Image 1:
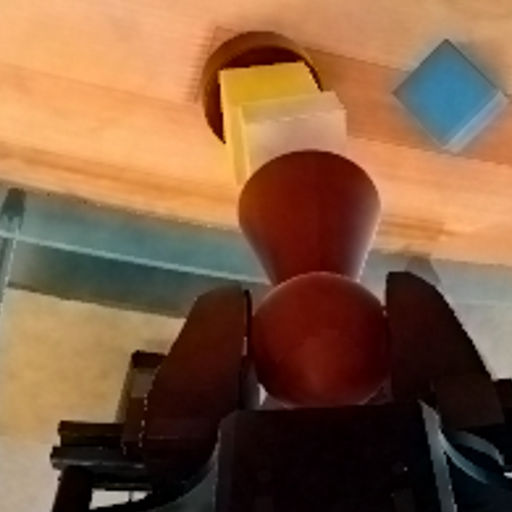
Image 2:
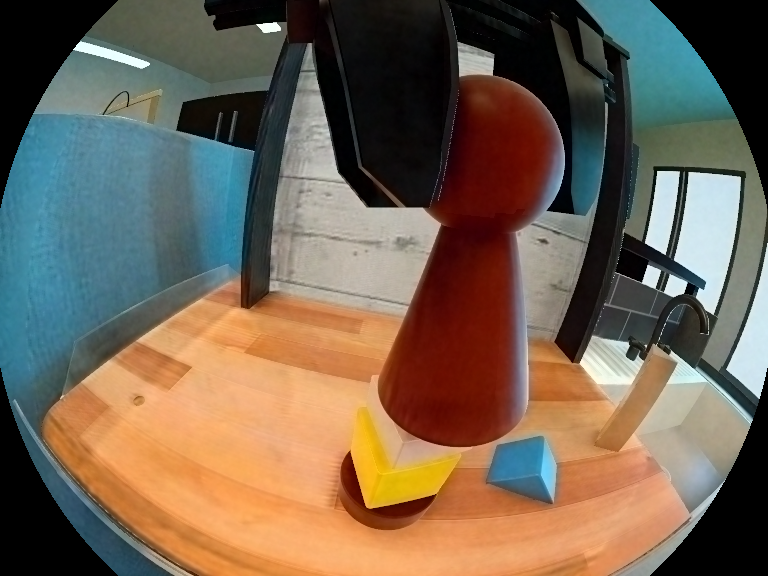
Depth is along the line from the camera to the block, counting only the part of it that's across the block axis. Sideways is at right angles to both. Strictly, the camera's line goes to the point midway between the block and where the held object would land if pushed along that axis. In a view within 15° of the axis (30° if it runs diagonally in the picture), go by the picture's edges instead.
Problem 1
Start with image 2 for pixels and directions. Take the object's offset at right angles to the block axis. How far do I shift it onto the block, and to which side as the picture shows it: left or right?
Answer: 5.7 mm to the left

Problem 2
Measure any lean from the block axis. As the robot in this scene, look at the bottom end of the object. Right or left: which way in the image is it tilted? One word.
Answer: right

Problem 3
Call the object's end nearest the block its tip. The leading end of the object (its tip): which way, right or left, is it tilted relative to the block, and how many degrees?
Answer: Right, 8°

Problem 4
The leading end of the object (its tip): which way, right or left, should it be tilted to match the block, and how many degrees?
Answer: Left, 8°

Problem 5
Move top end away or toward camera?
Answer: away

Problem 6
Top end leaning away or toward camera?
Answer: toward

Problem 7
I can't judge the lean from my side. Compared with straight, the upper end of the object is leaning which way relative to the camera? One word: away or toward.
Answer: toward

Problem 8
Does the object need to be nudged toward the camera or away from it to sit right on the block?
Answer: Away from it

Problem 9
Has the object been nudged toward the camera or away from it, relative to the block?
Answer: Toward it
